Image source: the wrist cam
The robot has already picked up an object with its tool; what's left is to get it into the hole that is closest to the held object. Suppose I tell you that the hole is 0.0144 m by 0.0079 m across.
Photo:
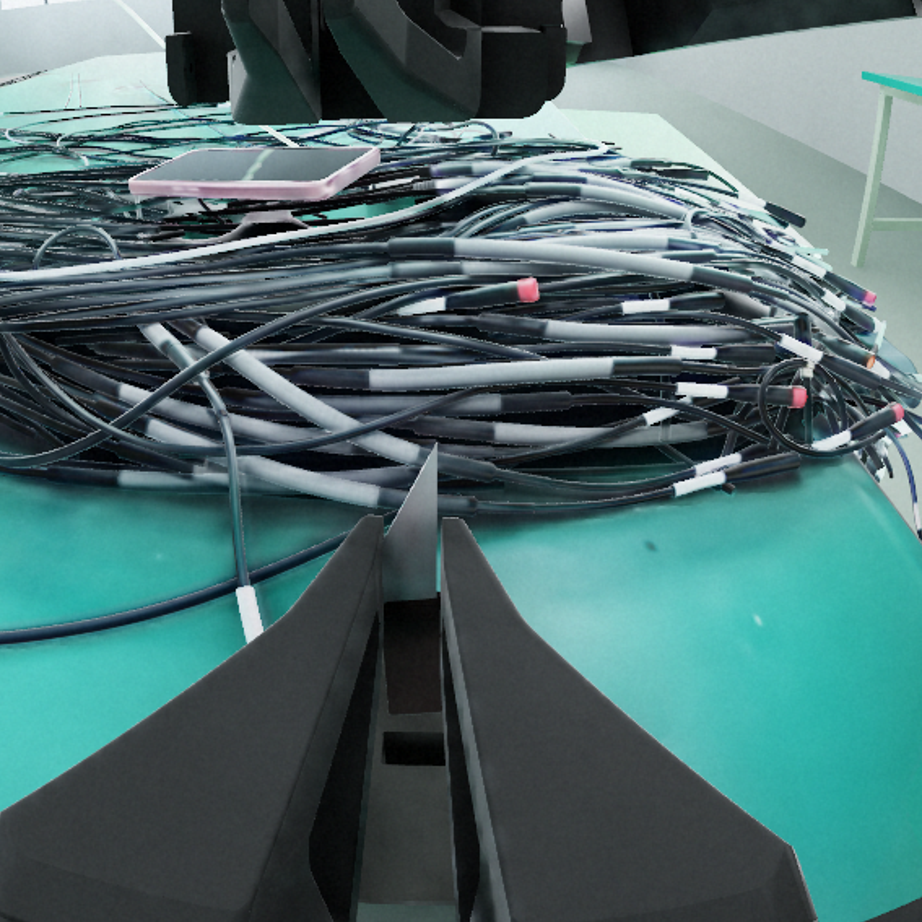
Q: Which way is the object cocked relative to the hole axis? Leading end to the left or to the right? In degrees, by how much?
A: 0°

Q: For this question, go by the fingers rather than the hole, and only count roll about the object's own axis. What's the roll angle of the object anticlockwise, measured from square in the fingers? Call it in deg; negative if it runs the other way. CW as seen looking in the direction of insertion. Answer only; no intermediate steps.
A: 6

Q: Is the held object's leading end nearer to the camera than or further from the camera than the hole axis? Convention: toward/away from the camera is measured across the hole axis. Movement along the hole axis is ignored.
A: further

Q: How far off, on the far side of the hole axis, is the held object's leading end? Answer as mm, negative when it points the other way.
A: 4

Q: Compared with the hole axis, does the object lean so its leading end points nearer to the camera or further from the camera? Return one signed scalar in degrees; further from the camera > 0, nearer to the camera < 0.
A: -3

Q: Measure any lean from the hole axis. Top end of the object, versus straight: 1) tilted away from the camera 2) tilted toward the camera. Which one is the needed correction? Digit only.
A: 2

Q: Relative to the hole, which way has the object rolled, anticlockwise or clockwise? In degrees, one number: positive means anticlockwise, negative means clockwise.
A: 6

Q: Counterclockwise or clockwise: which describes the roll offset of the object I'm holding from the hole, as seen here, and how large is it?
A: Counterclockwise, 6°.

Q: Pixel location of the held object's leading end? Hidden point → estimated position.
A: (416, 708)

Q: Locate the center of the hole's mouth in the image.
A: (419, 748)

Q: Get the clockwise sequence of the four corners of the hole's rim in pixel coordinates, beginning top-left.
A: (382, 731), (456, 732), (457, 765), (380, 764)

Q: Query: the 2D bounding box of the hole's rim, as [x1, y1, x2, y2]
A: [380, 731, 457, 765]

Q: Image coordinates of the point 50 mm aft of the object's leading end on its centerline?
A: (410, 521)

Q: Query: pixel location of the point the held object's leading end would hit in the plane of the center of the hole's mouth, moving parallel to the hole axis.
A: (417, 731)
